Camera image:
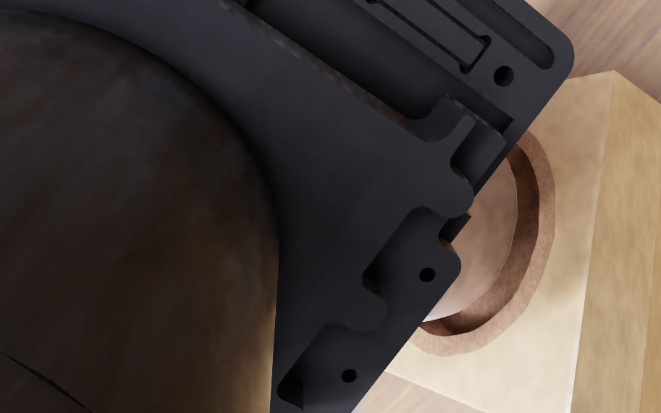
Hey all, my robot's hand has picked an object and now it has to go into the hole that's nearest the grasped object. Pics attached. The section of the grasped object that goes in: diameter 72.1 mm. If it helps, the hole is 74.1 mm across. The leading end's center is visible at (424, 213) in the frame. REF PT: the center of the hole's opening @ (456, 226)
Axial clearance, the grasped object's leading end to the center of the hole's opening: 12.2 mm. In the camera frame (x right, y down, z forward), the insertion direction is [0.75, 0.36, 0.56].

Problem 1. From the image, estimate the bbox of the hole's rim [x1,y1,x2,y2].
[390, 130, 539, 335]

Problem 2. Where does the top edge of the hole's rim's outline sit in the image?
(489, 128)

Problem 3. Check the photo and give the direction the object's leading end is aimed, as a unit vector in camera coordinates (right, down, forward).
[0.55, 0.29, 0.79]

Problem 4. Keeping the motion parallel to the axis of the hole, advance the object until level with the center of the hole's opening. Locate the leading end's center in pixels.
(449, 222)

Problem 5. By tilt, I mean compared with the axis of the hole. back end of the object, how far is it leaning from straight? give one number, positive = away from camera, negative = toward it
-18°

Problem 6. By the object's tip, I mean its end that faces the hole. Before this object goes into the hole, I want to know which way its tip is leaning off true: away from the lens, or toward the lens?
Away from the lens

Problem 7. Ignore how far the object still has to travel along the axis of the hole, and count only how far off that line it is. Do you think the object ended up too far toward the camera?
No

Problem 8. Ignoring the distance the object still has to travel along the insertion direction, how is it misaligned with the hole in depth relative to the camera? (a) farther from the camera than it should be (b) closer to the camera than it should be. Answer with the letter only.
a

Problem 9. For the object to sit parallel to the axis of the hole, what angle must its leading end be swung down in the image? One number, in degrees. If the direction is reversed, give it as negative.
+1

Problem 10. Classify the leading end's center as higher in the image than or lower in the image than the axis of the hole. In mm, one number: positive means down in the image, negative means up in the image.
-0.5
